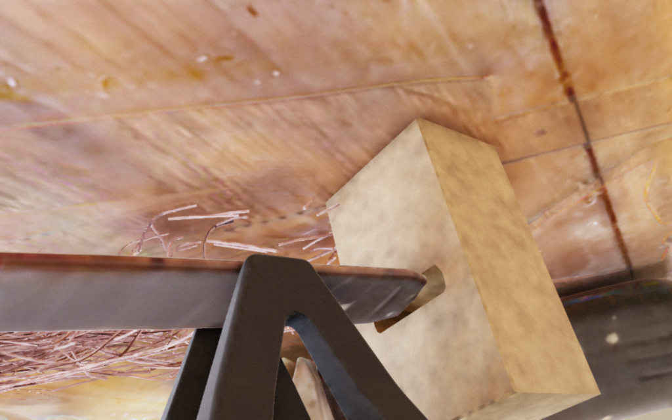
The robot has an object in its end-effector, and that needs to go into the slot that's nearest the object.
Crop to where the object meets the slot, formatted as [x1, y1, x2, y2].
[160, 10, 570, 420]
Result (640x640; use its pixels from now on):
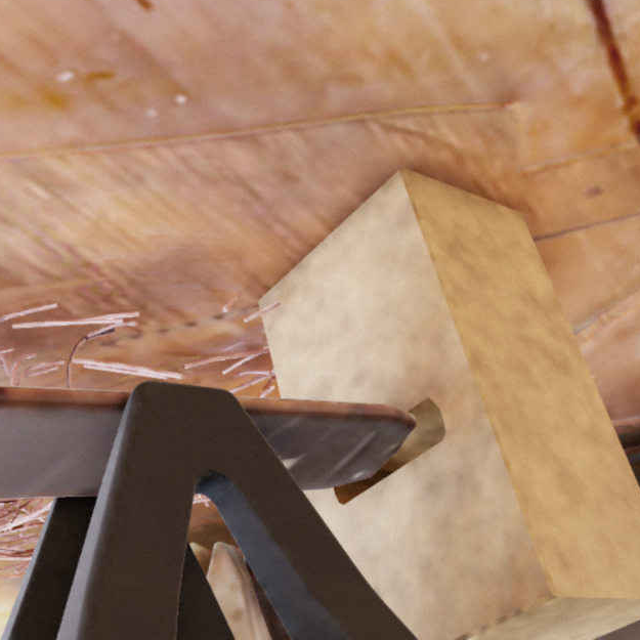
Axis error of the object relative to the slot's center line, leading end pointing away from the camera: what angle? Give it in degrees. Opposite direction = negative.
-3.2
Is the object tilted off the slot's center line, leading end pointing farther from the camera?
No
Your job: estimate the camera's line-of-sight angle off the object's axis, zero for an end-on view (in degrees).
48.8°
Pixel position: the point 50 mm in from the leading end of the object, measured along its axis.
(123, 447)
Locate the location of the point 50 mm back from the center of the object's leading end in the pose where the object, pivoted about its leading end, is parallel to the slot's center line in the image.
(136, 413)
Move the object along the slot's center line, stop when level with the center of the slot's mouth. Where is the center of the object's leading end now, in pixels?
(399, 450)
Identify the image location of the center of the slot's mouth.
(384, 452)
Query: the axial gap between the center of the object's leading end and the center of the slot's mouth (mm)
1.7 mm
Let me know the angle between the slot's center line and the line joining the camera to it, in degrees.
45.8°
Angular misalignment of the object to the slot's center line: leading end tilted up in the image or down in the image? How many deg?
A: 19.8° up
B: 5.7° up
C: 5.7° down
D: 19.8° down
B
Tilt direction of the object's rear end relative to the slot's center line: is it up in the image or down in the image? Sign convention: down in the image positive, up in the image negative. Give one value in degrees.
5.7
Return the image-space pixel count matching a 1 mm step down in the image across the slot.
5.8
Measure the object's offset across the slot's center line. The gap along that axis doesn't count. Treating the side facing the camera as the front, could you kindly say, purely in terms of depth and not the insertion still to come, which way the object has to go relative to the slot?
Toward the back
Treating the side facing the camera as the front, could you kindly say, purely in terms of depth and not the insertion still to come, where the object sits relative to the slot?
In front of it
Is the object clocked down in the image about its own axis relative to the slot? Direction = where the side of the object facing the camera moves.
No
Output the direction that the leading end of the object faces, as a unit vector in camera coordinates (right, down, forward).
[0.82, 0.08, 0.56]
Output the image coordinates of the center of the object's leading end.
(391, 449)
